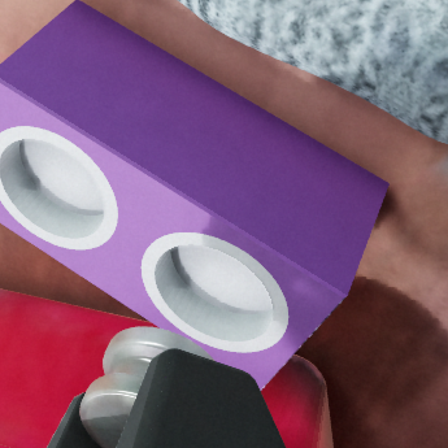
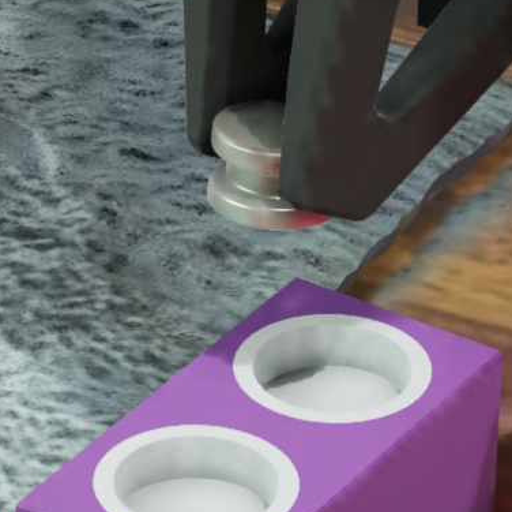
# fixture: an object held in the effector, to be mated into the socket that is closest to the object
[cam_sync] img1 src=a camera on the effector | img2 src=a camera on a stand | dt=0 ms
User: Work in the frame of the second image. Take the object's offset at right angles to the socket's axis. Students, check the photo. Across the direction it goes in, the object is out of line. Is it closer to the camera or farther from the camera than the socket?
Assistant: Farther

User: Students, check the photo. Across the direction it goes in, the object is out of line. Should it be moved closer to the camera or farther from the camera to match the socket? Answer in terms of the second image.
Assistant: Closer

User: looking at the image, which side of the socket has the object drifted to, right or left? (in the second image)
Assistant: left

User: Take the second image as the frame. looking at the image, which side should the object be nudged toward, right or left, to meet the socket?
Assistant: right

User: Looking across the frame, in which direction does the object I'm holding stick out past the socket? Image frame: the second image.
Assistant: To the left.

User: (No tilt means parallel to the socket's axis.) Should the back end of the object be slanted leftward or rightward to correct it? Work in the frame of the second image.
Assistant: It should be slanted leftward.

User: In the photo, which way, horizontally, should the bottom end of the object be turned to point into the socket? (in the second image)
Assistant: Right

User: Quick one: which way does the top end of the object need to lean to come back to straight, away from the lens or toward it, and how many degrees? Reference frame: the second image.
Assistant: Toward the lens, 5°

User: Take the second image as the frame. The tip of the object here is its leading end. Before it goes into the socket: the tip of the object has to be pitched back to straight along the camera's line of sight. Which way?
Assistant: Away from the lens
